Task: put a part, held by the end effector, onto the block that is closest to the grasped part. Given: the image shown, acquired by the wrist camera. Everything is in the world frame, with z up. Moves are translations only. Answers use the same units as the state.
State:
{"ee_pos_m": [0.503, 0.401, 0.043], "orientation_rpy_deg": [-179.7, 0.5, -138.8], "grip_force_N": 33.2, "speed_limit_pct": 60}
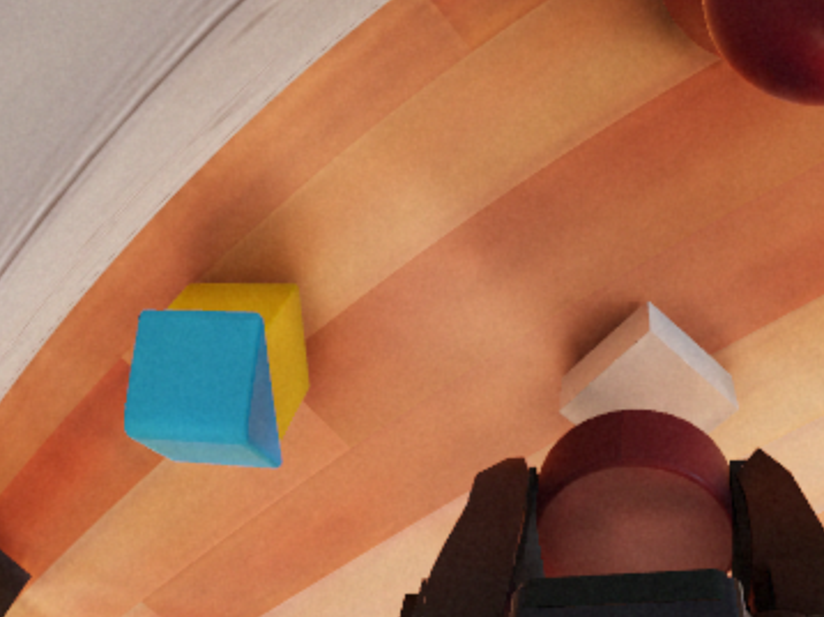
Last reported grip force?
33.2 N
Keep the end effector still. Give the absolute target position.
[0.503, 0.401, 0.043]
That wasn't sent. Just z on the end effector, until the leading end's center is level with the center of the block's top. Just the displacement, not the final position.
[0.000, 0.000, -0.026]
